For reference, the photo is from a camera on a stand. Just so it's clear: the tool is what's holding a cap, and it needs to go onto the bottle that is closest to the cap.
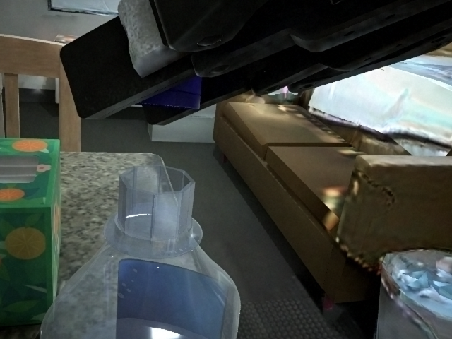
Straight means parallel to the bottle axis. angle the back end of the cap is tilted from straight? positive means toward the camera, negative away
-17°
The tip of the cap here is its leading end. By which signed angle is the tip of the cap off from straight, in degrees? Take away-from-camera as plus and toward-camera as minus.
-17°
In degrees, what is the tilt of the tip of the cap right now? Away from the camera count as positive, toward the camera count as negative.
-17°
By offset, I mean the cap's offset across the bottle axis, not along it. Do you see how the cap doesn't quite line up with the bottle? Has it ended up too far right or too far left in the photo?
It's ended up too far left.
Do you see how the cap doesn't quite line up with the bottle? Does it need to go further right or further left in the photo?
It needs to go further right.
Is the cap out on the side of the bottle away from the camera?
Yes
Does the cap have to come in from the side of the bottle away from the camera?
Yes
